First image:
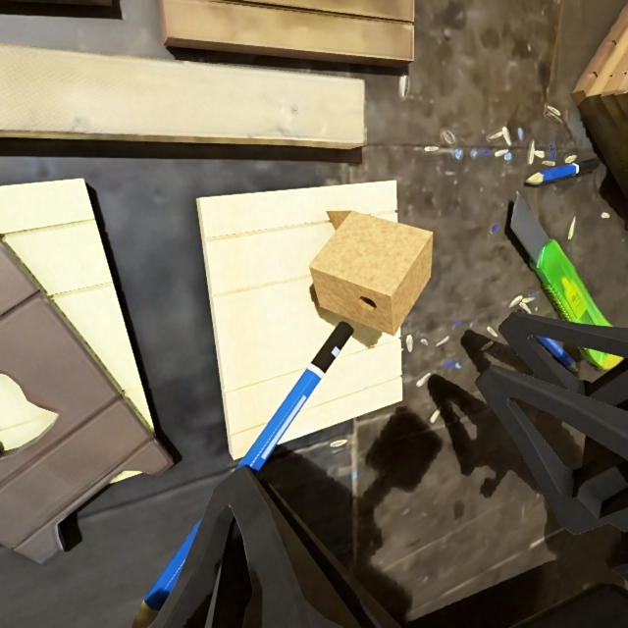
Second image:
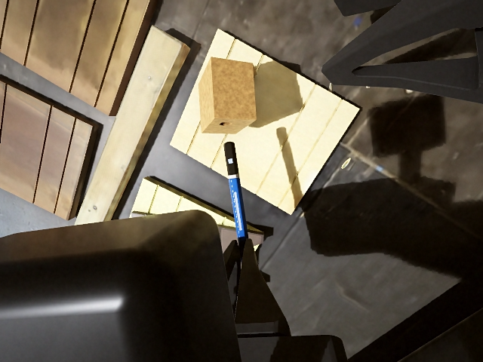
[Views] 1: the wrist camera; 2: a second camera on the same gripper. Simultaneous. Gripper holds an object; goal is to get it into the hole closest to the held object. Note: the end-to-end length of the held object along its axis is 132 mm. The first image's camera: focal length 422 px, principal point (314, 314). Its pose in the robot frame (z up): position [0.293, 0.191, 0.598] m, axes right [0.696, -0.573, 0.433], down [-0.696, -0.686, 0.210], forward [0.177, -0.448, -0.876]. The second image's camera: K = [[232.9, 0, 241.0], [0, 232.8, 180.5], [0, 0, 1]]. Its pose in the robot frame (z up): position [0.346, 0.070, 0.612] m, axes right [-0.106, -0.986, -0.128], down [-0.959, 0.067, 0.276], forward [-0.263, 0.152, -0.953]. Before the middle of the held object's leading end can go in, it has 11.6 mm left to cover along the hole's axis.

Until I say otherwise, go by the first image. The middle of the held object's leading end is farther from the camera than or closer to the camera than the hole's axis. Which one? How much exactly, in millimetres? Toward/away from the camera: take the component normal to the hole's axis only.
Farther, 3.3 mm
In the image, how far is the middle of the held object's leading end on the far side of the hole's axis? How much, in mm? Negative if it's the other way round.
3.3
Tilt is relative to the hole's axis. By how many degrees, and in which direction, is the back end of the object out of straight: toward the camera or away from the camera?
7°, away from the camera
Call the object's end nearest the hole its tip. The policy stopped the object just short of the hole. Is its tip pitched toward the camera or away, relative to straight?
Its tip is pitched toward the camera.
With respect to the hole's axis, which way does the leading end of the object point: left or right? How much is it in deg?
0 deg
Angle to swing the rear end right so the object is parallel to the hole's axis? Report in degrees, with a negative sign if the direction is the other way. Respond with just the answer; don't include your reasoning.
0
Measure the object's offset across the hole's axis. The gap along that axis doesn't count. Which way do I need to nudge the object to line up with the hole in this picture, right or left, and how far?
Right, 1.8 mm
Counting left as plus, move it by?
-1.8 mm
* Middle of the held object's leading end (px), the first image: (347, 324)
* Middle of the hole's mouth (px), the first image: (367, 303)
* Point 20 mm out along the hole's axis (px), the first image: (343, 339)
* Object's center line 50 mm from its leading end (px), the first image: (277, 426)
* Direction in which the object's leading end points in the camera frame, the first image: [0.56, -0.77, 0.31]
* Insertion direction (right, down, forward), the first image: [0.54, -0.73, 0.43]
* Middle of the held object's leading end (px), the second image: (228, 141)
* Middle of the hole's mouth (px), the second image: (225, 123)
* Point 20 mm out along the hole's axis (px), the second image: (227, 153)
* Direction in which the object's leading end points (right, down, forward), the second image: [-0.15, -0.99, -0.07]
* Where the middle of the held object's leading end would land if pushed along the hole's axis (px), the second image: (227, 125)
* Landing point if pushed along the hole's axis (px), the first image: (361, 304)
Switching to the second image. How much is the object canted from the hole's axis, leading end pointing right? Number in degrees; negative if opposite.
-5
